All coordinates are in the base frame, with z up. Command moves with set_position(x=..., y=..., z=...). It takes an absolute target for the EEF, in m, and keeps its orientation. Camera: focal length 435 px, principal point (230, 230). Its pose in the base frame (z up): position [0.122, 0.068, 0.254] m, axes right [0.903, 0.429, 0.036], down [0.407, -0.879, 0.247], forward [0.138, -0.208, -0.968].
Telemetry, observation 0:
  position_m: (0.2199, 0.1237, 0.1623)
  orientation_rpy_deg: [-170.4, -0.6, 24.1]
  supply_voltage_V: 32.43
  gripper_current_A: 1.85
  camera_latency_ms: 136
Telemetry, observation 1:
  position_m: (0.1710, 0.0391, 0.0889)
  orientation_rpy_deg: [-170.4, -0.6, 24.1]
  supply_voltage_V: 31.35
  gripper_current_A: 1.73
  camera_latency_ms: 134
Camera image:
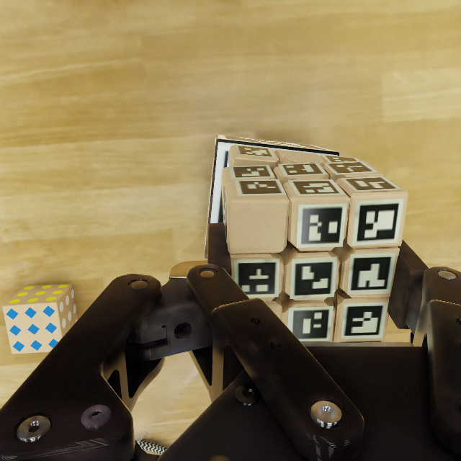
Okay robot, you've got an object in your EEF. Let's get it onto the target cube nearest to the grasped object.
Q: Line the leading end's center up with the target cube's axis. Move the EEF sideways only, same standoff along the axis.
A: set_position(x=0.1653, y=0.0373, z=0.0889)

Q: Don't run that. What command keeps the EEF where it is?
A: set_position(x=0.1710, y=0.0391, z=0.0889)
